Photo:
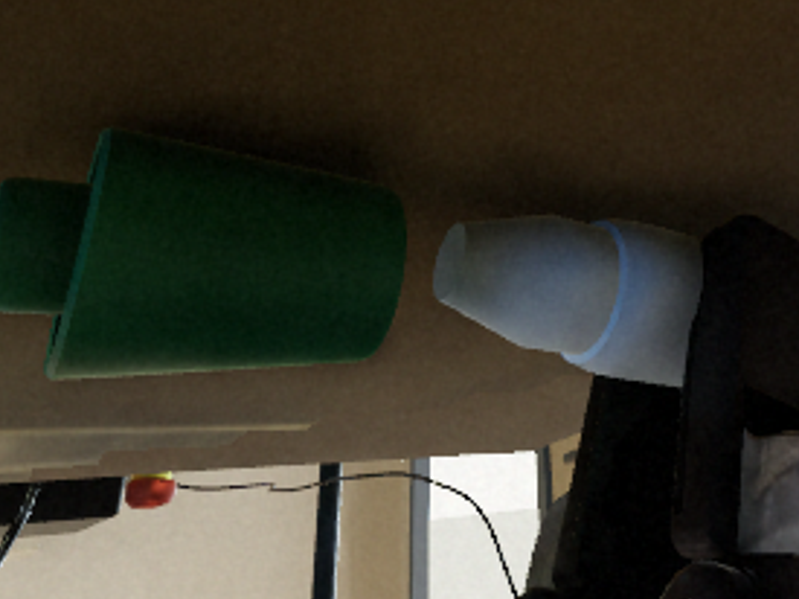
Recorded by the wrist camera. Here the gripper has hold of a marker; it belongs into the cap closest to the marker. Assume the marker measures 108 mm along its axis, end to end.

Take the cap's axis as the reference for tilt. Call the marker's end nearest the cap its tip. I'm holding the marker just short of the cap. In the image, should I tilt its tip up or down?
Down

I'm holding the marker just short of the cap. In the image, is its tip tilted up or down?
Up

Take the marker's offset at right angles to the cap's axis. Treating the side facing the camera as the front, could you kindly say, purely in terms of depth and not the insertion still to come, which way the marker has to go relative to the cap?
Toward the front

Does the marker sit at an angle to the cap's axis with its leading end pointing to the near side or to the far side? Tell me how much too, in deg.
Far side, 3°

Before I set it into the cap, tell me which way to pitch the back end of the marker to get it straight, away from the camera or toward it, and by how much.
Away from the camera by 3°

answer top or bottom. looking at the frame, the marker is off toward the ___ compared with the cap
top

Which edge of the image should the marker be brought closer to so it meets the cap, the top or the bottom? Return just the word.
bottom

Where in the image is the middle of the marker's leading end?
(449, 260)

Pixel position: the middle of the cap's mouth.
(373, 271)

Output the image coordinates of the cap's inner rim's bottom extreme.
(360, 352)

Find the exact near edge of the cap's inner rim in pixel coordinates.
(401, 274)

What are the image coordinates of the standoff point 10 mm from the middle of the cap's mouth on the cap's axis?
(472, 279)

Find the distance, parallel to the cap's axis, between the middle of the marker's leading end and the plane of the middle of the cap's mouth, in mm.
8.2 mm

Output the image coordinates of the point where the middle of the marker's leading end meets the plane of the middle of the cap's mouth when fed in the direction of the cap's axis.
(368, 253)

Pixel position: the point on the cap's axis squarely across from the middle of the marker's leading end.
(456, 278)

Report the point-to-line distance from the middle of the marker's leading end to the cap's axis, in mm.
2.9 mm
